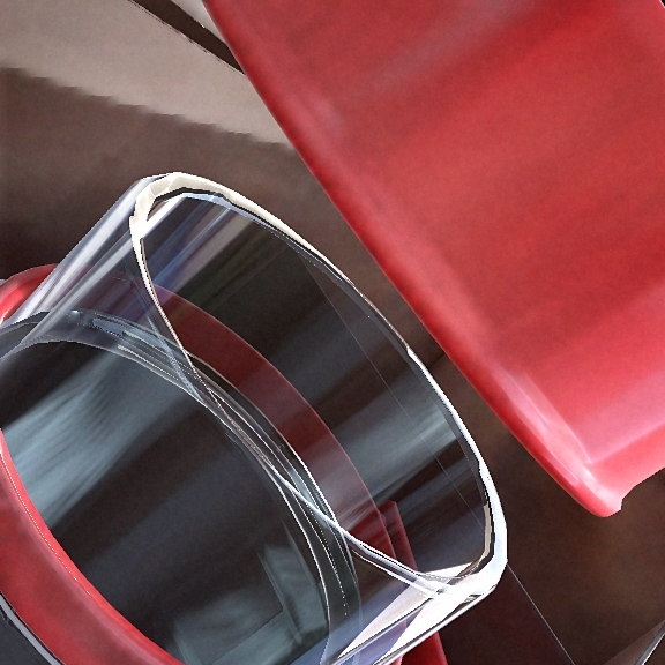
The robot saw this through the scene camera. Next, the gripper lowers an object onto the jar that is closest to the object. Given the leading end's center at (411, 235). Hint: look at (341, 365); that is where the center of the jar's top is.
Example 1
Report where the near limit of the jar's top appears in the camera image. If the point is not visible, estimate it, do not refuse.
(255, 455)
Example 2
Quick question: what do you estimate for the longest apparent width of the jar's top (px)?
543
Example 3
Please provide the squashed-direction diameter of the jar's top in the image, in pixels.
187
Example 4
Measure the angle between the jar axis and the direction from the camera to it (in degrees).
71
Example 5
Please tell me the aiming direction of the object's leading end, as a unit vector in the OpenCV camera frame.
[-0.79, 0.57, 0.22]
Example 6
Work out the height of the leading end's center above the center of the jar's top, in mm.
28.2
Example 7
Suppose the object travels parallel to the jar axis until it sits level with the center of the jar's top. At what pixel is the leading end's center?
(295, 341)
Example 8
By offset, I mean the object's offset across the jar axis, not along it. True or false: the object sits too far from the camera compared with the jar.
False
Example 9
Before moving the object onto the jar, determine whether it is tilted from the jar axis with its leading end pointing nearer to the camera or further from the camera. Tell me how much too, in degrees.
5° nearer
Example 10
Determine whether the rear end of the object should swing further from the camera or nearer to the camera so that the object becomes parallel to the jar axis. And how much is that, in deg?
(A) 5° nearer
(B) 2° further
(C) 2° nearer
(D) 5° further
A
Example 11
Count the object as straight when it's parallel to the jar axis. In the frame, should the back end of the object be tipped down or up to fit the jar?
up
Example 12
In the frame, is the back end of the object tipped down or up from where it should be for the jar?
down
